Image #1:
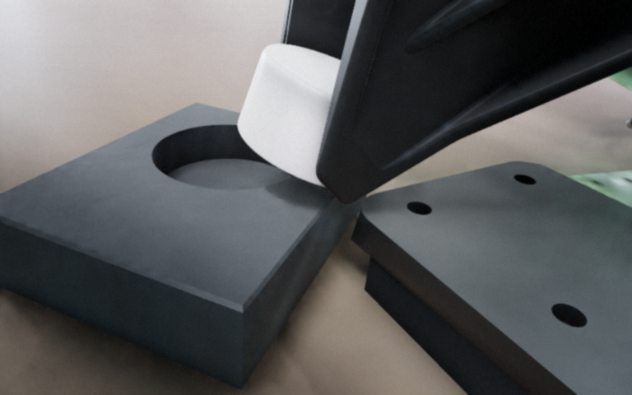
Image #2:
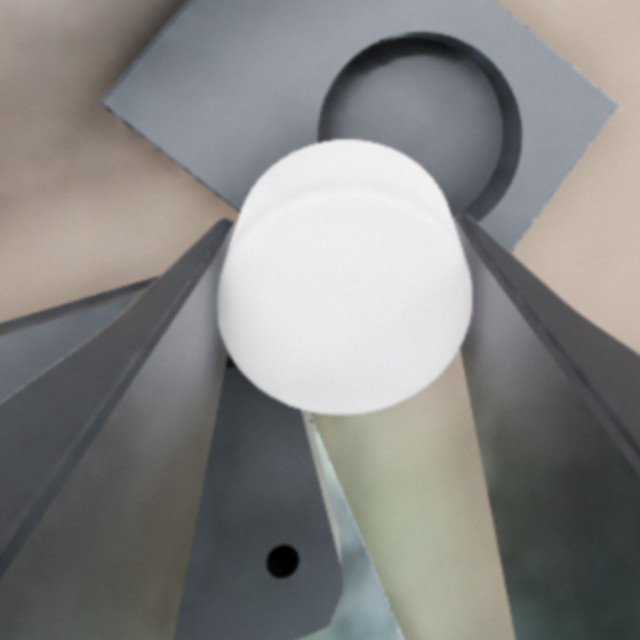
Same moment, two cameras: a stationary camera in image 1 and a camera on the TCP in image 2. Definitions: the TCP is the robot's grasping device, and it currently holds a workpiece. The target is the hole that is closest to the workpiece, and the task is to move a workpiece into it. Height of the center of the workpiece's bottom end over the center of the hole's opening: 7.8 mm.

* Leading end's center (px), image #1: (311, 148)
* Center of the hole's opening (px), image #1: (230, 152)
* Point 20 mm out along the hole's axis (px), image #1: (230, 82)
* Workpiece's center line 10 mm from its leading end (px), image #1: (326, 113)
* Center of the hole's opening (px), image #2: (422, 135)
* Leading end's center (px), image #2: (345, 240)
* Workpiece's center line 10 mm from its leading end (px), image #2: (346, 272)
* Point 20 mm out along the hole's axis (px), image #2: (446, 145)
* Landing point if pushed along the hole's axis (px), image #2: (343, 230)
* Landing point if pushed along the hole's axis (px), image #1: (308, 175)

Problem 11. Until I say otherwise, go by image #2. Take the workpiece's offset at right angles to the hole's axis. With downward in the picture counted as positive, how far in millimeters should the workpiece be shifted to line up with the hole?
-18.2 mm

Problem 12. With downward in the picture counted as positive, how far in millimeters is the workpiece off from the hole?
+18.2 mm

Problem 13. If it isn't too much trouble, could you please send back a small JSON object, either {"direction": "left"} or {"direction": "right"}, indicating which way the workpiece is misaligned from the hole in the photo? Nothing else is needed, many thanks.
{"direction": "left"}

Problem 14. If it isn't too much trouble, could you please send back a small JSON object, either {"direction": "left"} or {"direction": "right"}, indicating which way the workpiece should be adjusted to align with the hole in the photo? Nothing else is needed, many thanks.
{"direction": "right"}

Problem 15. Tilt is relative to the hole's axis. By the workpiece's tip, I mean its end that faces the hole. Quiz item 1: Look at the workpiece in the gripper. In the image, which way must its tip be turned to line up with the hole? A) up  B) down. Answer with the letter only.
B

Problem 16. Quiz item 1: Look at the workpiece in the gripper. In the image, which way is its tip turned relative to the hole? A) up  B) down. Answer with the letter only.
A

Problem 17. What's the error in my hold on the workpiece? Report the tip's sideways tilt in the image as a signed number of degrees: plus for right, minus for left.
4°

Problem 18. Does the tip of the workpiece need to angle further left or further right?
Further left

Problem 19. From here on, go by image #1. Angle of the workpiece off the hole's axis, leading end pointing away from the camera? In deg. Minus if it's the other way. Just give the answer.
0

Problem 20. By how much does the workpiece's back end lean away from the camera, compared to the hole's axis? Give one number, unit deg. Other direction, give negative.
0
